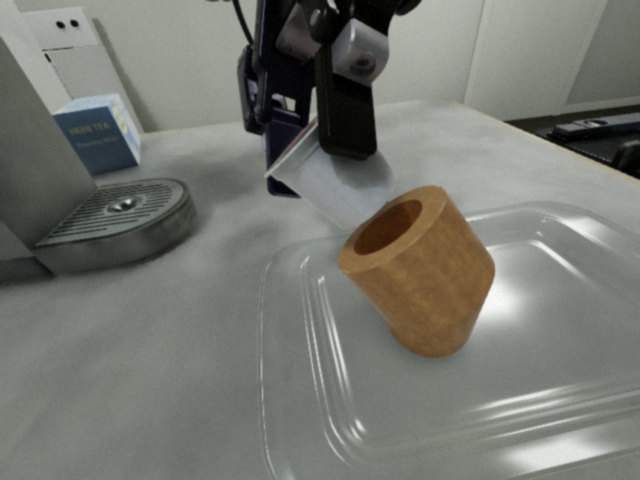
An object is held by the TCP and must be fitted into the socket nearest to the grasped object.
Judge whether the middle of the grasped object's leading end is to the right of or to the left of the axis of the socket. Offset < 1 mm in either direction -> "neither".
neither

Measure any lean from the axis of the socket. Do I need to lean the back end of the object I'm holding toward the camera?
No.

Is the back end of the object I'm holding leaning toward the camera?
Yes.
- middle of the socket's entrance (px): (385, 226)
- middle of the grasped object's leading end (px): (367, 201)
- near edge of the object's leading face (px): (376, 213)
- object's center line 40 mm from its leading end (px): (308, 139)
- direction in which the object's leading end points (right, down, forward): [0.70, 0.63, 0.33]
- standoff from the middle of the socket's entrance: 17.1 mm
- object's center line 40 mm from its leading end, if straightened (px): (313, 135)
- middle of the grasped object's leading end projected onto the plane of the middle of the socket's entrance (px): (387, 227)
